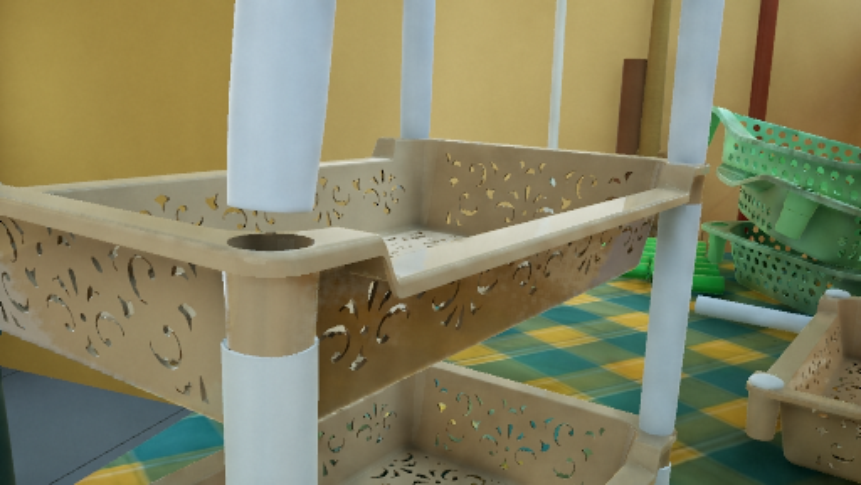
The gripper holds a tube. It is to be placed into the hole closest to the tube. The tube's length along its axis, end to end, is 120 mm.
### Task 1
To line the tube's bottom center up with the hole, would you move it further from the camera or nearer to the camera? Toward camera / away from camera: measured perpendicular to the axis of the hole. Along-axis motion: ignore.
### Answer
Further

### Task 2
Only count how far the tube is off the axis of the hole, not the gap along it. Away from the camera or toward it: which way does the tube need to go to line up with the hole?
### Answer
away

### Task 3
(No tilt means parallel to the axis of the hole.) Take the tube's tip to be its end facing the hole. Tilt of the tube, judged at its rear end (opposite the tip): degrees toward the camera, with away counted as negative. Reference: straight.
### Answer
-5°

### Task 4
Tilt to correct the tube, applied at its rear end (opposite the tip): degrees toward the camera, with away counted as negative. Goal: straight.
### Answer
5°

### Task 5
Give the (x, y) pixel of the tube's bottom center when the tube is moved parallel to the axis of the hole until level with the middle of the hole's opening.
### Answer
(270, 246)

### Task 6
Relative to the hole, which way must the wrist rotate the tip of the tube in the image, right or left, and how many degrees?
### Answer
Right, 5 degrees

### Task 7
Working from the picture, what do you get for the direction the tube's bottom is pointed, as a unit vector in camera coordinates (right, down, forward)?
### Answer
[-0.10, 0.99, 0.10]

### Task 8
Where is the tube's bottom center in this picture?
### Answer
(270, 208)

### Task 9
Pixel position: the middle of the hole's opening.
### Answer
(271, 242)

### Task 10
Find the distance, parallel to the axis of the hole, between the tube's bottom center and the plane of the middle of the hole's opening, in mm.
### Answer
7.0 mm
